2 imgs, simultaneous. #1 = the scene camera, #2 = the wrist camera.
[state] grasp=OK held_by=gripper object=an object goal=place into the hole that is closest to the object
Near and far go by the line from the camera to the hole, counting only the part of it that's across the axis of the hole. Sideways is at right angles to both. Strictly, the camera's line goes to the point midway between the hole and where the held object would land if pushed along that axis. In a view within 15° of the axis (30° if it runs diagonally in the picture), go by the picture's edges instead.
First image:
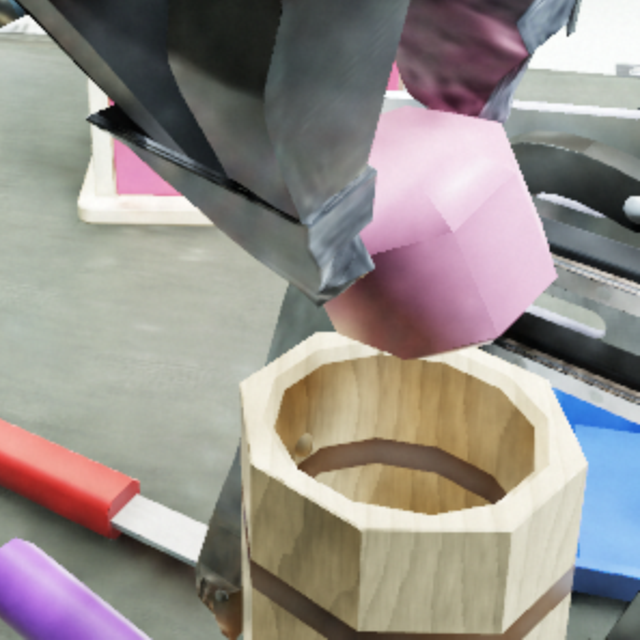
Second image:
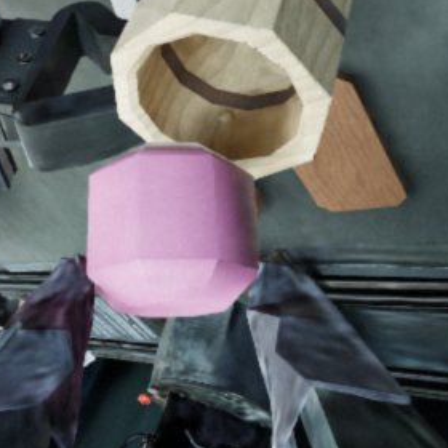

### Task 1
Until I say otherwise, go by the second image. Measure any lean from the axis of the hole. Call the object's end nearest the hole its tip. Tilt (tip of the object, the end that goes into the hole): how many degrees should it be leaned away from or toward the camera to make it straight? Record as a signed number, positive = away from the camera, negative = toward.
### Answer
10°
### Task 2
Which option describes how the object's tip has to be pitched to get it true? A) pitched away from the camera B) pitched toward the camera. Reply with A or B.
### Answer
A
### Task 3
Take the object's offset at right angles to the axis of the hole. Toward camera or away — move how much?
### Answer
2.7 mm away from the camera.
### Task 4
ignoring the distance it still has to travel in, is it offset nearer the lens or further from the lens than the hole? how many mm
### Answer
nearer the lens, 2.7 mm
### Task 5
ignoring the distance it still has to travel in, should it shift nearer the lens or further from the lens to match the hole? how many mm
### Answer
further from the lens, 2.7 mm
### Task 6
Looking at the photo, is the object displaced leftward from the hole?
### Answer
Yes
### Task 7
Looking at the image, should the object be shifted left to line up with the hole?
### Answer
No
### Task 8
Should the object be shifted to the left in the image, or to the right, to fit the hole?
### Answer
It should be shifted to the right.
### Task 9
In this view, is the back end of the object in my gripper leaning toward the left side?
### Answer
No
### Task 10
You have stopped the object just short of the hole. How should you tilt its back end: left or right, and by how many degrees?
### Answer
Left, 20°
